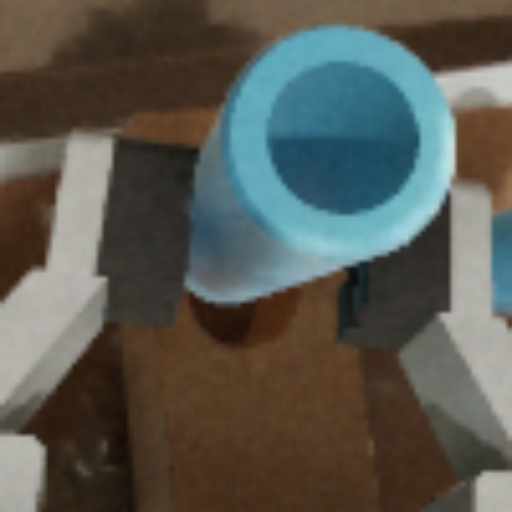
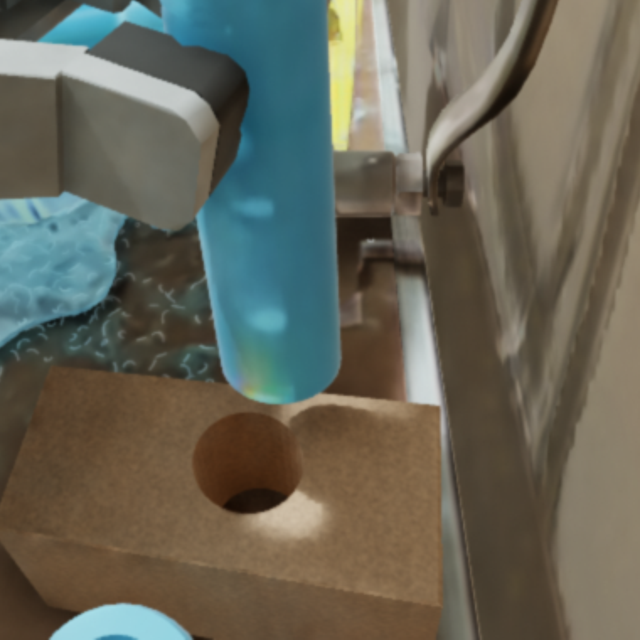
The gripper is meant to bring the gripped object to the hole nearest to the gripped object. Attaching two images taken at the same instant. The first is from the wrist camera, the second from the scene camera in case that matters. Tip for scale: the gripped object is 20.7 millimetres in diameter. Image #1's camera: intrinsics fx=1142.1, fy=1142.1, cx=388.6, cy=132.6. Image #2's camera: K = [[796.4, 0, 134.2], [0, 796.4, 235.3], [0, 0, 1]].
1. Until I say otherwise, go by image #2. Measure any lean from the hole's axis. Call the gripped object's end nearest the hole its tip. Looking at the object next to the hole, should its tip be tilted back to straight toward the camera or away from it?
Its tip should be tilted back away from the camera.

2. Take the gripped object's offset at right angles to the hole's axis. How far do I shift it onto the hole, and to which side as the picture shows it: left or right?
8.6 mm to the left

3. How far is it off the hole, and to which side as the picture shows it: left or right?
8.6 mm to the right

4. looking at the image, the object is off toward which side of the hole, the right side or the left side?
the right side

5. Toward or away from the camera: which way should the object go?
Toward the camera

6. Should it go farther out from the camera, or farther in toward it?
Farther in toward the camera, 5.9 mm.

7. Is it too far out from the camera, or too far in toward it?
Too far out from the camera, 5.9 mm.
